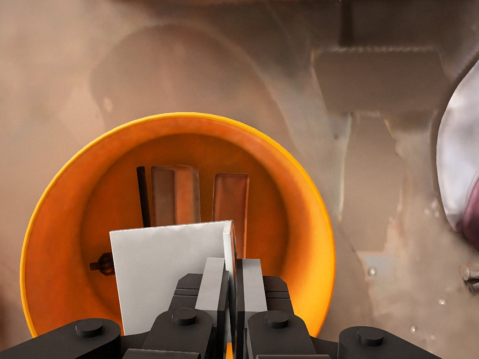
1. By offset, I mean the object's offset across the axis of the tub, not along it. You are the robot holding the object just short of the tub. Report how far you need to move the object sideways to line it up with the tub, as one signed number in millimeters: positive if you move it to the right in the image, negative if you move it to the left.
+0.6 mm

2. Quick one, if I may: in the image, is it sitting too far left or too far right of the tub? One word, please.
left

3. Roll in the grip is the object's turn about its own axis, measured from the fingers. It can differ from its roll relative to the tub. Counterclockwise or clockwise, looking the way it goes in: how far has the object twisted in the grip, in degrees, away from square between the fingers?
counterclockwise, 9 degrees

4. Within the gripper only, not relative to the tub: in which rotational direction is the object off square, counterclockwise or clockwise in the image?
Counterclockwise

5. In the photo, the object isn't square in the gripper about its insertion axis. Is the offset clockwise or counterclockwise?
Counterclockwise

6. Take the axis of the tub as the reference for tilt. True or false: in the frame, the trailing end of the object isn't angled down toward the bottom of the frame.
True

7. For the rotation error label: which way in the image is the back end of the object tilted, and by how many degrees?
Left, 5°

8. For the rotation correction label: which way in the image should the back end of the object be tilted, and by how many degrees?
Right, 5°

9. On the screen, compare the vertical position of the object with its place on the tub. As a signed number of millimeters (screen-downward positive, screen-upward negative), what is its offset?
+1.0 mm
